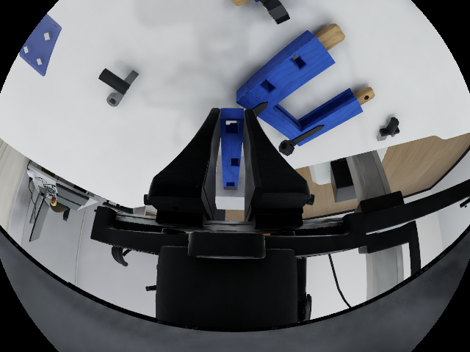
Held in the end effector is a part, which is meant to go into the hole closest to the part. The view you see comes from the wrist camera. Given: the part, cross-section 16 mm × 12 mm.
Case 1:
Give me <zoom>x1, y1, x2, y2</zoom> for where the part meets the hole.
<zoom>180, 120, 280, 220</zoom>
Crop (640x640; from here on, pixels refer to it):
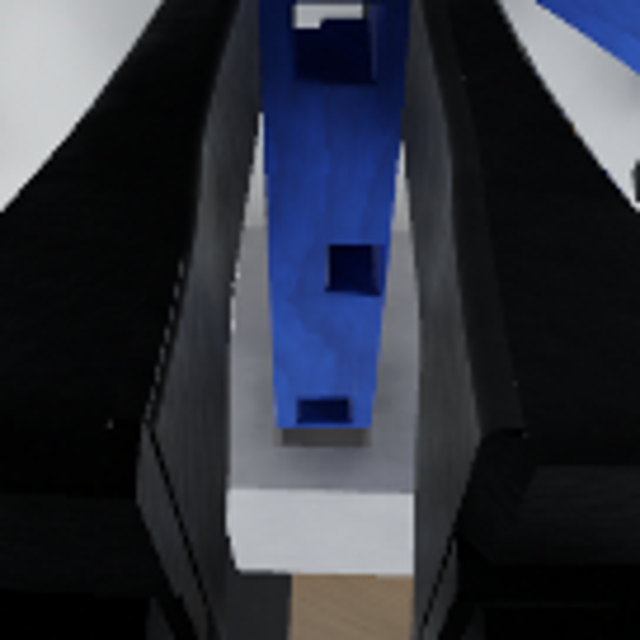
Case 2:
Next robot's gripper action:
Tilt the part's back end 5° towards the camera, pivoting on its leading end. Twist it 3° clockwise, as seen from its back end. Move the part 0.6 mm away from the camera. Then slide it straight in.
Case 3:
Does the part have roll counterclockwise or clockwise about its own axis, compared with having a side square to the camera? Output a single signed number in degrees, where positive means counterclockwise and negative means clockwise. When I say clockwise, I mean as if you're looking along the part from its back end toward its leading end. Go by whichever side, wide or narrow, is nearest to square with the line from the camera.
2
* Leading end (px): [323, 398]
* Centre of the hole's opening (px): [322, 413]
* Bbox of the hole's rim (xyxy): [272, 378, 371, 448]
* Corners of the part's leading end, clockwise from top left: [276, 368], [368, 367], [371, 428], [275, 429]
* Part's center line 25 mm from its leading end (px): [325, 315]
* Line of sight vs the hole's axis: 25°
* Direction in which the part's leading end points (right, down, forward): [-0.04, 0.53, 0.85]
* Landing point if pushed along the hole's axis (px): [322, 416]
